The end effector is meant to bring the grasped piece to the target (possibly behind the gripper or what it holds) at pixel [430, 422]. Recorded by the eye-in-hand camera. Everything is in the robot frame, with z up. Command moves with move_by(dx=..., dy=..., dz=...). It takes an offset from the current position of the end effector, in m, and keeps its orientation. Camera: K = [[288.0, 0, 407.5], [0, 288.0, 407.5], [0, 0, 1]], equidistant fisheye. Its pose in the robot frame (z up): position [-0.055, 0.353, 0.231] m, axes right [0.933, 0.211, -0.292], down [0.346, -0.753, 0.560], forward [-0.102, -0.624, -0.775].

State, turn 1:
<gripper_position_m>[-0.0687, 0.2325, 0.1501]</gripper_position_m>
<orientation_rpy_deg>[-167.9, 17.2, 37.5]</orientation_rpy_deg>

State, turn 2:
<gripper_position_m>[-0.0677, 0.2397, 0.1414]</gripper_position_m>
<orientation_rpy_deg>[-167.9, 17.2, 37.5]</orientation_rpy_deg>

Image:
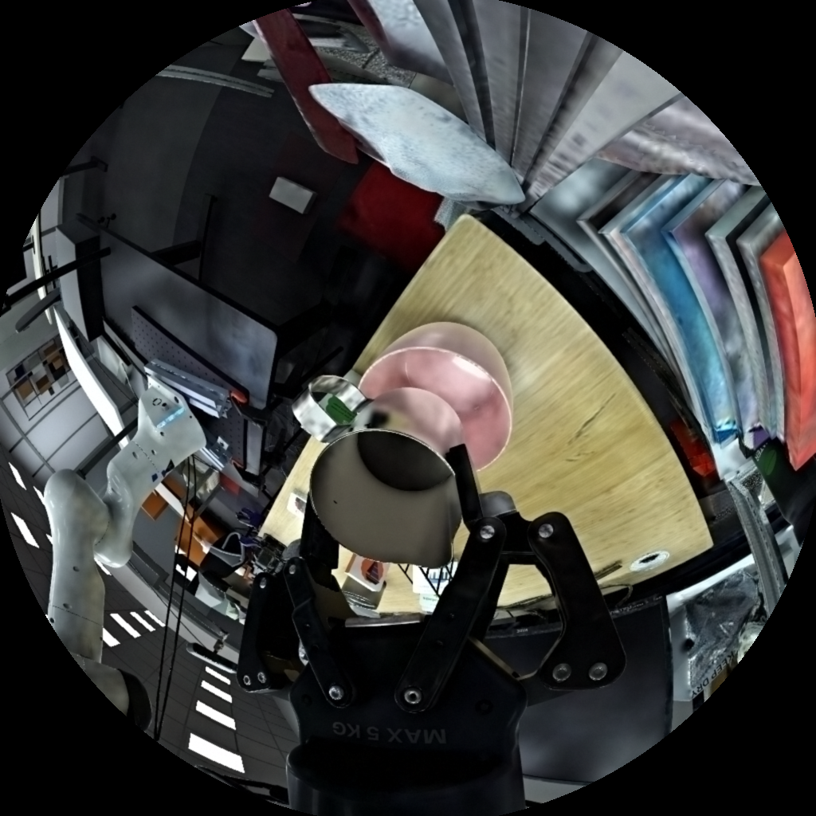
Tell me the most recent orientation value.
[-167.9, 17.2, 37.5]
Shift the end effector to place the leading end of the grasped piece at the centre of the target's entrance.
move_by(dx=0.0084, dy=-0.0013, dz=-0.0298)
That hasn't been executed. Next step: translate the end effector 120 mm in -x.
move_by(dx=-0.1200, dy=0.0000, dz=0.0000)
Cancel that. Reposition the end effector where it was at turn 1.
move_by(dx=-0.0010, dy=-0.0072, dz=0.0087)
